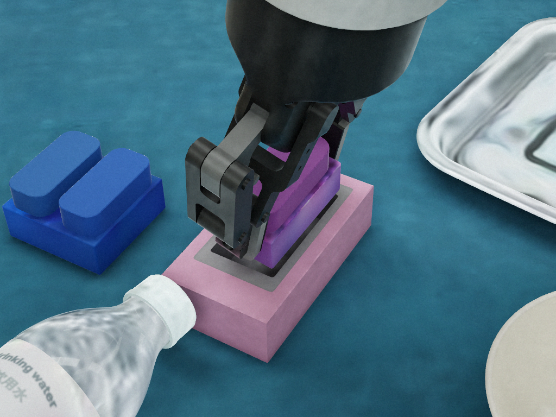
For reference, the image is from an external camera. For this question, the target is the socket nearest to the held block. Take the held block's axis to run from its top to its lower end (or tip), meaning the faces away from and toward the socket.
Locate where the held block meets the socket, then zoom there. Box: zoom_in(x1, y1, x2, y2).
zoom_in(180, 100, 440, 360)
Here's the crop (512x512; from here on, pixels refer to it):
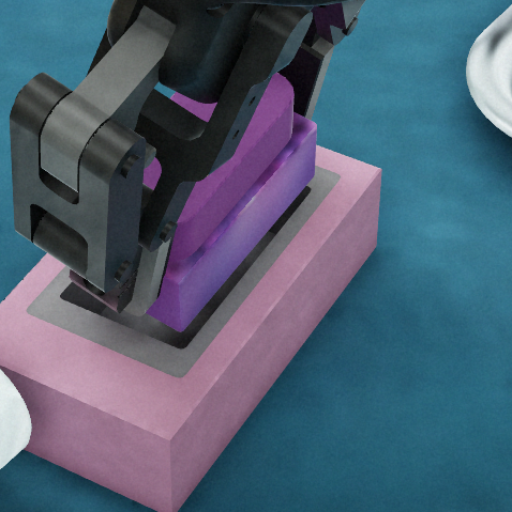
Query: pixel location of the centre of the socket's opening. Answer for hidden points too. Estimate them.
x=189, y=241
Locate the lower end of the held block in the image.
x=201, y=226
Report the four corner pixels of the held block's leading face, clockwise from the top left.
x=220, y=126, x=317, y=176, x=181, y=335, x=80, y=278
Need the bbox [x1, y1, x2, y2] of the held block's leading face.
[80, 126, 317, 335]
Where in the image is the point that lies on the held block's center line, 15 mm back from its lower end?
x=201, y=189
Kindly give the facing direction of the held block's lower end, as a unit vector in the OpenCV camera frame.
[0.01, 0.63, 0.78]
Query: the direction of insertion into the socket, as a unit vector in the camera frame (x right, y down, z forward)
[0.01, 0.73, 0.68]
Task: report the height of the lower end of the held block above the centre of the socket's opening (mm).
4.8 mm
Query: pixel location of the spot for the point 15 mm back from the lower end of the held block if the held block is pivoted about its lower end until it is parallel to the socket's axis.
x=201, y=182
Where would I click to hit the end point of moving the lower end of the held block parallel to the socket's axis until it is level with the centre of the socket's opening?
x=201, y=240
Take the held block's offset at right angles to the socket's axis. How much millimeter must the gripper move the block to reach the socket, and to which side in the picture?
3.0 mm to the left
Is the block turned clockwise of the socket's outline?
Yes.
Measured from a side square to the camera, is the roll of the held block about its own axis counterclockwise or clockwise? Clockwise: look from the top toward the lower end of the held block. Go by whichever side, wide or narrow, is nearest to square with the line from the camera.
Clockwise
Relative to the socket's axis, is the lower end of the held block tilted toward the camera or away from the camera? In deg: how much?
Away, 8°
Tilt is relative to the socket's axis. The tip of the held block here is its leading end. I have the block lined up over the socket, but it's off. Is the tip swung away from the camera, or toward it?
Away from the camera.
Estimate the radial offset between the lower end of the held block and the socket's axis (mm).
3.1 mm
